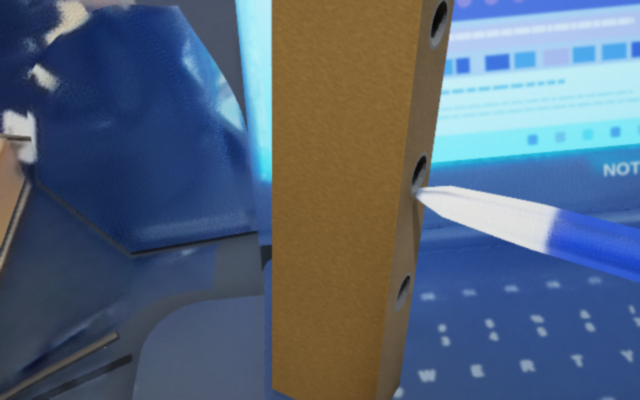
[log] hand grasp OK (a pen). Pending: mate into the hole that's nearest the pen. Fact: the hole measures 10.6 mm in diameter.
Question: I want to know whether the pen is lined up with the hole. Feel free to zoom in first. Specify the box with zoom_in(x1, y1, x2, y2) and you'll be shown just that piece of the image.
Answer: zoom_in(350, 90, 530, 270)
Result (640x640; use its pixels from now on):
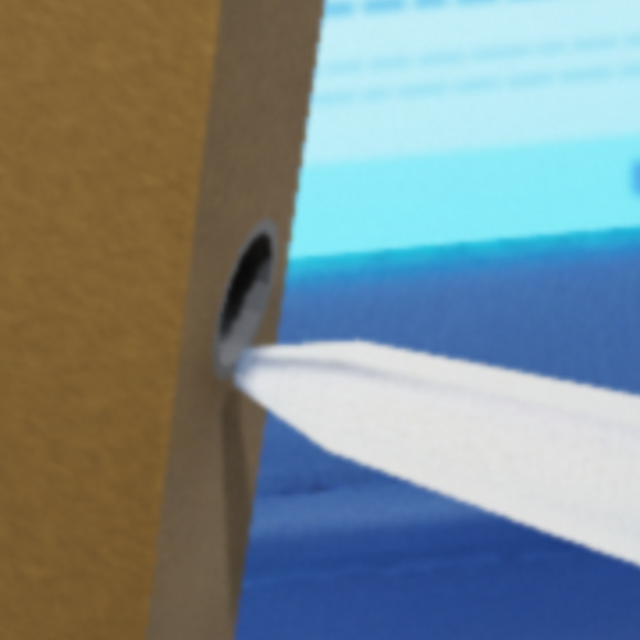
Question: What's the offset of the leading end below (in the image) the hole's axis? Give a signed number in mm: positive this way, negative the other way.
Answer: 5.0
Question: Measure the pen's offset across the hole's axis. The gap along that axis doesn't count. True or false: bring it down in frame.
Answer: False
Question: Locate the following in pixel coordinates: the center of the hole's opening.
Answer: [245, 299]
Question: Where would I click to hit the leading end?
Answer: [241, 367]
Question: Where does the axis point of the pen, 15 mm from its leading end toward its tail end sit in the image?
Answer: [434, 421]
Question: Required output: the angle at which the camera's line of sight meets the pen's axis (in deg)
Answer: 73
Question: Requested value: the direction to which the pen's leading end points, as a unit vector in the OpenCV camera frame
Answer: [-0.87, -0.27, 0.42]
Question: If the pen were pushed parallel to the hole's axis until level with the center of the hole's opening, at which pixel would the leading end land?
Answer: [224, 362]
